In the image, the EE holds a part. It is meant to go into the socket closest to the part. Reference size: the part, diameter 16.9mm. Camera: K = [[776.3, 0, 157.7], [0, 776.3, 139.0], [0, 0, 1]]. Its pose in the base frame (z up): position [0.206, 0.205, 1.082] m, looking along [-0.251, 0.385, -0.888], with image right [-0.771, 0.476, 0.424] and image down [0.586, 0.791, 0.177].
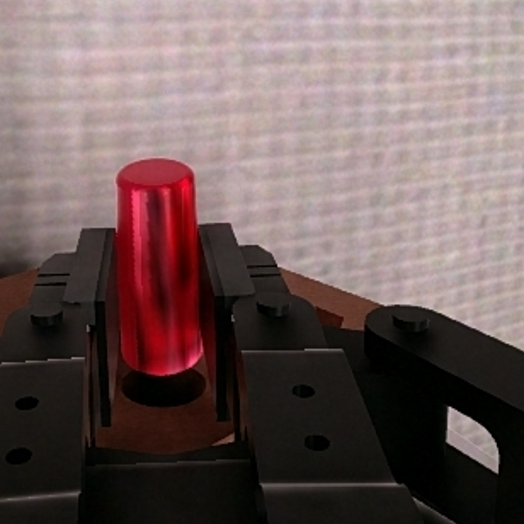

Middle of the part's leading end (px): (161, 349)
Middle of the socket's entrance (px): (163, 384)
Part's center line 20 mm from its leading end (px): (158, 267)
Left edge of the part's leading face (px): (121, 350)
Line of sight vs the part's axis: 53°
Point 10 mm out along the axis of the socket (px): (162, 340)
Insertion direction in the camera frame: [0.02, 0.98, 0.21]
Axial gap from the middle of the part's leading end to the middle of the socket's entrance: 6.8 mm
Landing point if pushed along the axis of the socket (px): (162, 378)

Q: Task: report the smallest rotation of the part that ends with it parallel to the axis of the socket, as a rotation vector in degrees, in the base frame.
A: [8, -4, -5]

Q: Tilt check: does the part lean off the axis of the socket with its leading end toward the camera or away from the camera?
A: Away

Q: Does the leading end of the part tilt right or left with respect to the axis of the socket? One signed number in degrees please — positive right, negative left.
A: 1

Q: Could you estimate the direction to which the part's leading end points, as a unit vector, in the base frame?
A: [0.42, 0.89, -0.15]

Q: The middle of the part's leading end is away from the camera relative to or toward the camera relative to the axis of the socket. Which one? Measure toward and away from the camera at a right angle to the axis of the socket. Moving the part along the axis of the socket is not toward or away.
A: Away

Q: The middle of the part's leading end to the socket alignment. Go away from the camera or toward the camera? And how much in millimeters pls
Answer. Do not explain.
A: 2.2 mm toward

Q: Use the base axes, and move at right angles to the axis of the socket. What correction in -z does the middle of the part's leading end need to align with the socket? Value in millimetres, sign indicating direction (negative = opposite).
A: -2.0
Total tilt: 10°
